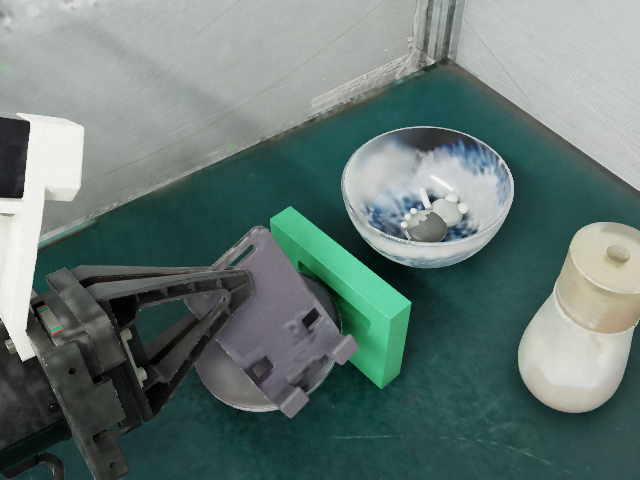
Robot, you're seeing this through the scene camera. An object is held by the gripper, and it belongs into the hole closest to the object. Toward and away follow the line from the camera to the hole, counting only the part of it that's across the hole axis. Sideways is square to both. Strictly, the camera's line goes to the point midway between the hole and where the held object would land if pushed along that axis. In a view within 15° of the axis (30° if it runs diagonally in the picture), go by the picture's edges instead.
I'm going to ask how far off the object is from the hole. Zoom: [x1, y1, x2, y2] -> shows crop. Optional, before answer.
[120, 160, 430, 470]
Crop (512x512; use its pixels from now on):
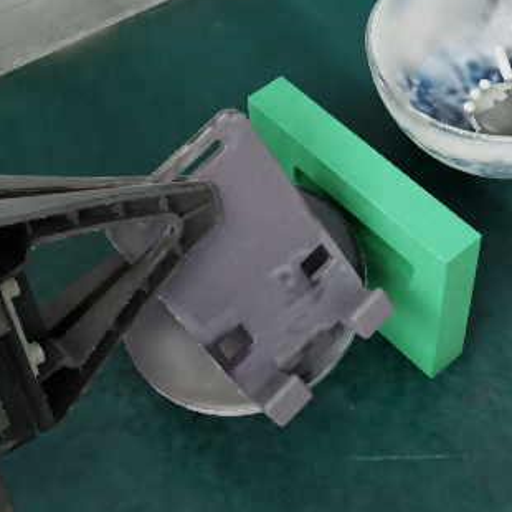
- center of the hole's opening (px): [351, 221]
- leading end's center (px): [331, 205]
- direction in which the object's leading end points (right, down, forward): [0.69, -0.67, 0.27]
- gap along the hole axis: 3.3 mm
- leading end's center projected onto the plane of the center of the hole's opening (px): [337, 201]
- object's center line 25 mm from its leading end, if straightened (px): [278, 244]
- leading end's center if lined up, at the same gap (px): [345, 226]
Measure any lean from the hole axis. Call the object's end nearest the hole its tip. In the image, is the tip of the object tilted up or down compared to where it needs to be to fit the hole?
up
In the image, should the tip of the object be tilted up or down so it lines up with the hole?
down
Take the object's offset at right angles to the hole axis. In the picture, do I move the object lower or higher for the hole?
Move it lower in the picture.
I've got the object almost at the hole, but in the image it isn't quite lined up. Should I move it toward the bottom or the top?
bottom
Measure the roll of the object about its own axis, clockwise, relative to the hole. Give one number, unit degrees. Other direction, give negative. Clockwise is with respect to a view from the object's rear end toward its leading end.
1
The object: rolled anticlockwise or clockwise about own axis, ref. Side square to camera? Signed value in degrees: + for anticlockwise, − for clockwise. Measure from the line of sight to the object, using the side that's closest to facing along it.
26
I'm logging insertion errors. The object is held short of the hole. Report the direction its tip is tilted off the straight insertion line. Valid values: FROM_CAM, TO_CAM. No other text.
TO_CAM
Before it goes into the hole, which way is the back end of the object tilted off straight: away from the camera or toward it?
The back end is tilted 12° away from the camera.
